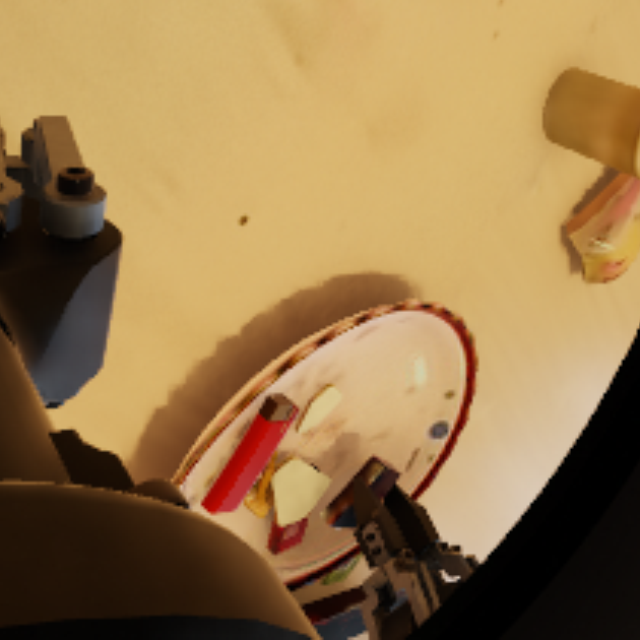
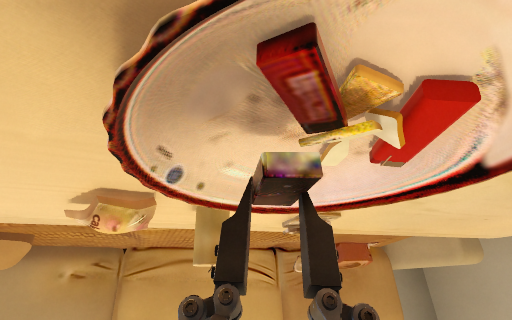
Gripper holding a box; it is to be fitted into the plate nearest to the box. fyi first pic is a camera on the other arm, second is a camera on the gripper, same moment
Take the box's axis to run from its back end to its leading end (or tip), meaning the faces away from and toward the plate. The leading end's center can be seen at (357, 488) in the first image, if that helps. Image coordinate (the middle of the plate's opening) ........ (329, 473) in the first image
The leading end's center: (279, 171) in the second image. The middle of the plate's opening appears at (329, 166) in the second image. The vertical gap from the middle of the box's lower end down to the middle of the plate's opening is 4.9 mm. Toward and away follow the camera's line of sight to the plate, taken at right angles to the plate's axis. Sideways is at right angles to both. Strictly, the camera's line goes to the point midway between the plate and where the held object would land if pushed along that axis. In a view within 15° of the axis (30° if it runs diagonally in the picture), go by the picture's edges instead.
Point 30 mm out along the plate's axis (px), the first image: (354, 503)
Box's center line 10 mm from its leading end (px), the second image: (280, 188)
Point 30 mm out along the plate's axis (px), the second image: (338, 218)
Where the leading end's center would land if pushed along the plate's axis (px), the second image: (278, 162)
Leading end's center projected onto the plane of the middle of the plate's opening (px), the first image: (353, 484)
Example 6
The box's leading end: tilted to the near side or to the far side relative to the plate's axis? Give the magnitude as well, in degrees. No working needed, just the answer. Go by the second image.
0°
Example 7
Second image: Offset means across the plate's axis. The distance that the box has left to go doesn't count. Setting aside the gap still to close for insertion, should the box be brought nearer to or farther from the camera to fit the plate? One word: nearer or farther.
farther
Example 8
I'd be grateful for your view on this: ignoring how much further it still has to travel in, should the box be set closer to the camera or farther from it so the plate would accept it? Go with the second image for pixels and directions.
farther
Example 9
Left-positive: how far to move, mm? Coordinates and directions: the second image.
-28.1 mm
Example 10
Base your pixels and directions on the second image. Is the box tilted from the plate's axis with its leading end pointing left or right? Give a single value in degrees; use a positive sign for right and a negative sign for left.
0
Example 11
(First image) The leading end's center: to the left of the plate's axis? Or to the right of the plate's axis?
Right
